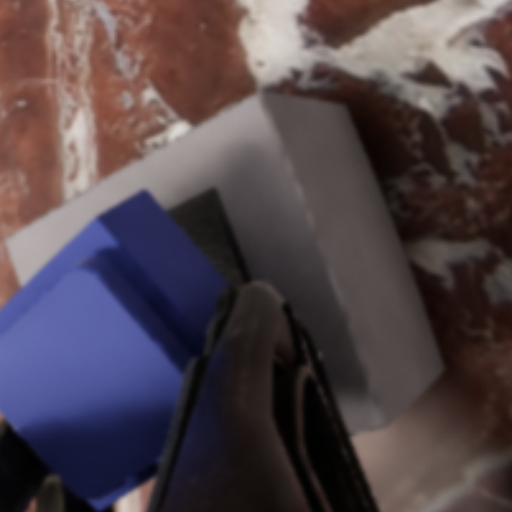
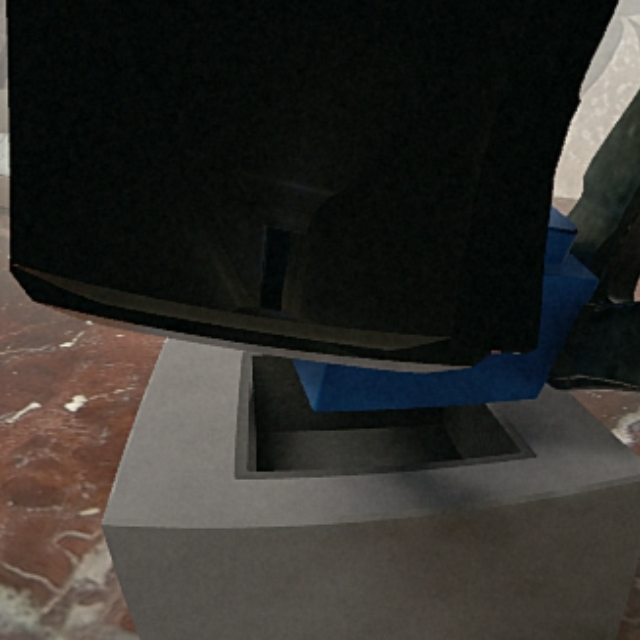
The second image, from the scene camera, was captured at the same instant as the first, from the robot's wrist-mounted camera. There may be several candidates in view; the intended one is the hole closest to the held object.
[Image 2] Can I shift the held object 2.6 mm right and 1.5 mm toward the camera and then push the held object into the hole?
No. That move goes the wrong way. Tilt the held object's rear end 15.1° left and 12.0° away from the camera, pivoting on its leading end. Roll it 14.6° clockwise, as seen from its rear end. Shift the held object 2.6 mm left and 1.5 mm toward the camera. Then guide it straight in.

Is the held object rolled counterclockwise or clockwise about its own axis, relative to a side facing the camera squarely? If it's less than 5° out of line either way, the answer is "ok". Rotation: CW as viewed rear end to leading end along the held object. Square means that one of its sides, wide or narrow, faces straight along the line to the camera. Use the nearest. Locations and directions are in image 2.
Counterclockwise
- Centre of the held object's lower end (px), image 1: (142, 328)
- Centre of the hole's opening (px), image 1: (170, 326)
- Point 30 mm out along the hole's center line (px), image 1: (48, 368)
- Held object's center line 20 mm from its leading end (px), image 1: (94, 381)
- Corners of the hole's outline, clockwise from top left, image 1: (72, 268), (211, 198), (284, 394), (134, 435)
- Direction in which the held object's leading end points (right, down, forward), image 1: [0.34, -0.37, 0.86]
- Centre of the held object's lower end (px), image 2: (387, 327)
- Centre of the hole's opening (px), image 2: (367, 400)
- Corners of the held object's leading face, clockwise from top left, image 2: (253, 255), (435, 273), (538, 399), (313, 412)
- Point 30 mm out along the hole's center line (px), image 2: (376, 186)
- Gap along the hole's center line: 10.7 mm
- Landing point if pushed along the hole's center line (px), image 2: (385, 396)
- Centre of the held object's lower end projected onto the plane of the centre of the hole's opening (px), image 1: (180, 315)
